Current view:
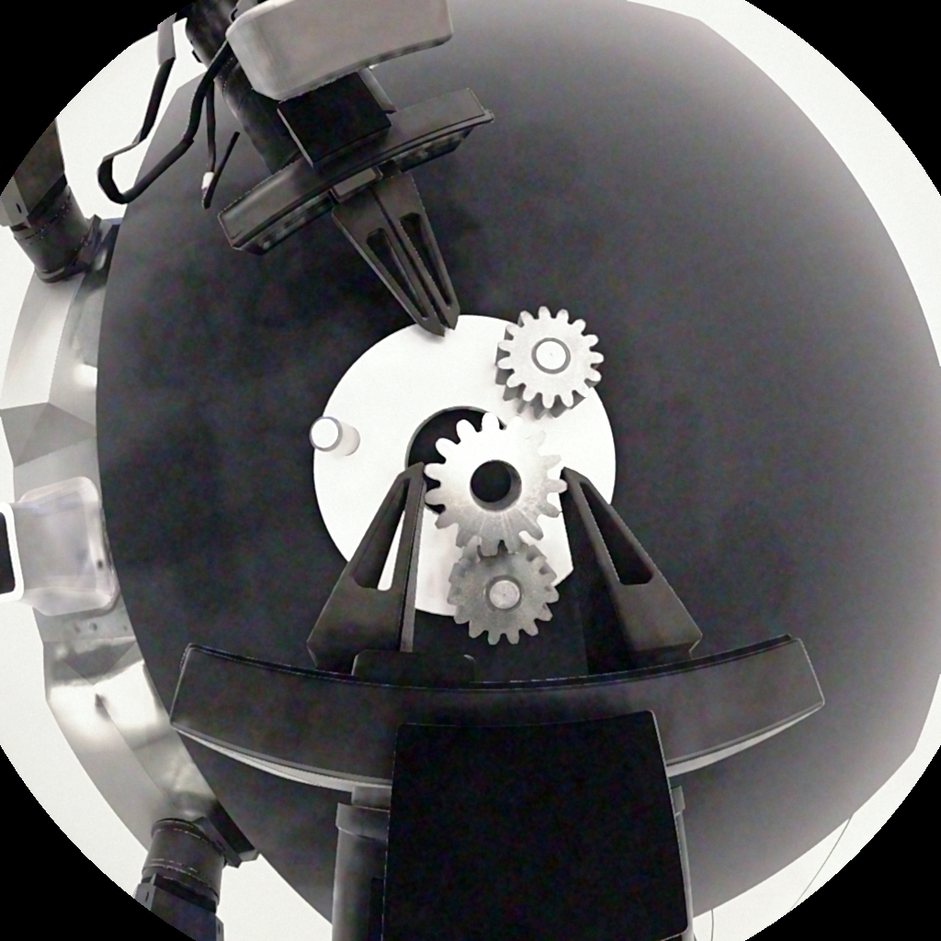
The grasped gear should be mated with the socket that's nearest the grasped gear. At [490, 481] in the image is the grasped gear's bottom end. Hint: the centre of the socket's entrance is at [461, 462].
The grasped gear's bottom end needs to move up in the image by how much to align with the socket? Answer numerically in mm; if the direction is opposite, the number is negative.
8
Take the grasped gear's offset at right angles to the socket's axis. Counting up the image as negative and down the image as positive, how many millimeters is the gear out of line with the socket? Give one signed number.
+8 mm
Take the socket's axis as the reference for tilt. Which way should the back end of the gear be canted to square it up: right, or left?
It should be canted left.
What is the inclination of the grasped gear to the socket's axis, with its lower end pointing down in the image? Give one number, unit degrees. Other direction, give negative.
-3
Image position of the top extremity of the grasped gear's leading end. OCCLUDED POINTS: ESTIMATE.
[490, 422]
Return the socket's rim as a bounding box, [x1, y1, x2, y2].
[405, 405, 520, 520]
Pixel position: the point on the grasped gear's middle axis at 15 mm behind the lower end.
[493, 483]
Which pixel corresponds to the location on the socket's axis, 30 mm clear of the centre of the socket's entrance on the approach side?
[457, 457]
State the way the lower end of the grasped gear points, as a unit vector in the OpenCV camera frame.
[-0.01, -0.01, 1.00]
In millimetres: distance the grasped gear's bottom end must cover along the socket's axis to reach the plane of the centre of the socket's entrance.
Unclear when looking along the axis: about 18 to 36 mm. A look from the side would settle it.
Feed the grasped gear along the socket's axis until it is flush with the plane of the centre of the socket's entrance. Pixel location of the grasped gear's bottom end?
[488, 482]
